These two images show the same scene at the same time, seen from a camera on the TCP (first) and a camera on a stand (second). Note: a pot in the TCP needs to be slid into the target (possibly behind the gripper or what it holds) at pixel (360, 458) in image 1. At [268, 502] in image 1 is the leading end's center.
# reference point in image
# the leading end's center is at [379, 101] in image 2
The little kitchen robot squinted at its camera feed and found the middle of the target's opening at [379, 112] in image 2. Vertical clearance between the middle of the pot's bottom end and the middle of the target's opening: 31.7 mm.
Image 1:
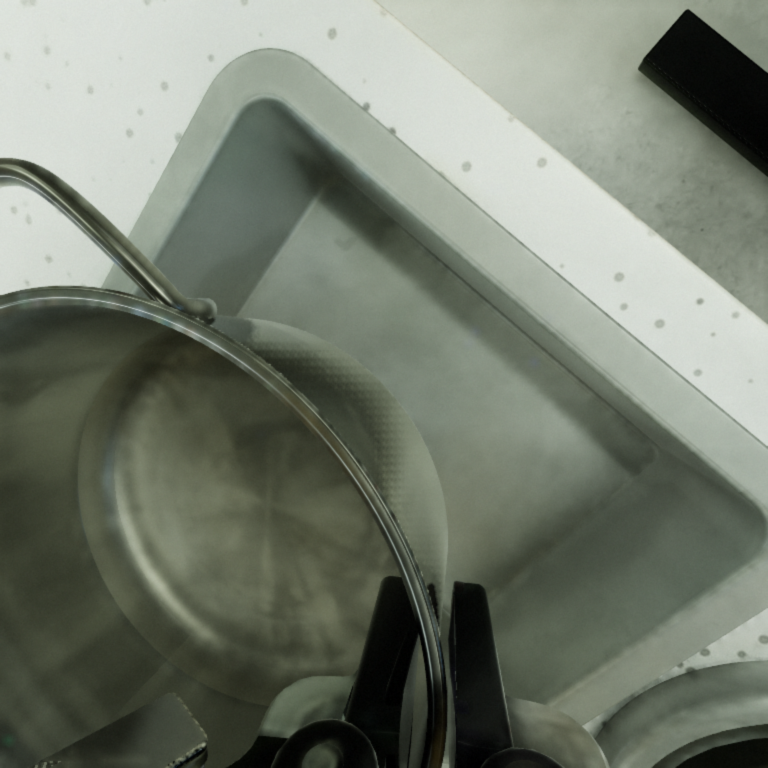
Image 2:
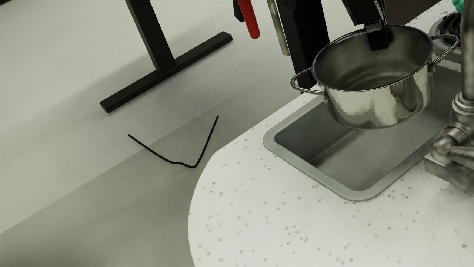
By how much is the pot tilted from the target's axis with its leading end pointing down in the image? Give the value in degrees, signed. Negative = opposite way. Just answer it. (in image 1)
2
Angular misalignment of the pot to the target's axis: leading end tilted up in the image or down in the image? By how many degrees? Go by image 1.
2° down
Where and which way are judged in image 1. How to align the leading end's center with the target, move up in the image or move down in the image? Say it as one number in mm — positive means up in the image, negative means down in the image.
5.3
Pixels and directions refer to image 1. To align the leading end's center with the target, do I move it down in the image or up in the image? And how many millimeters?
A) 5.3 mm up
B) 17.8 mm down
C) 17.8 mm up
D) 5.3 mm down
A
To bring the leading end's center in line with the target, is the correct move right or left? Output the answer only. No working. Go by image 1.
Right
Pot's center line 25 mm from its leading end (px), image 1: [220, 541]
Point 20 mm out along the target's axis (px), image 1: [341, 479]
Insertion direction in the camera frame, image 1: [0.25, -0.18, 0.95]
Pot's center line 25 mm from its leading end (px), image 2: [376, 83]
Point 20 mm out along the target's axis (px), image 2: [377, 98]
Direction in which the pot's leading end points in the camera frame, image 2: [0.31, 0.76, 0.57]
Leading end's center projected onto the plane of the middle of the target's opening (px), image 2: [383, 122]
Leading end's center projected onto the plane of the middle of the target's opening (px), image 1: [308, 466]
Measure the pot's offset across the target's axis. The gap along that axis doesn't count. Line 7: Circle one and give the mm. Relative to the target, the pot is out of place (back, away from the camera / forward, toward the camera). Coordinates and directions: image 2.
Forward, toward the camera, 21.7 mm
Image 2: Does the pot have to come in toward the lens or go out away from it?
out
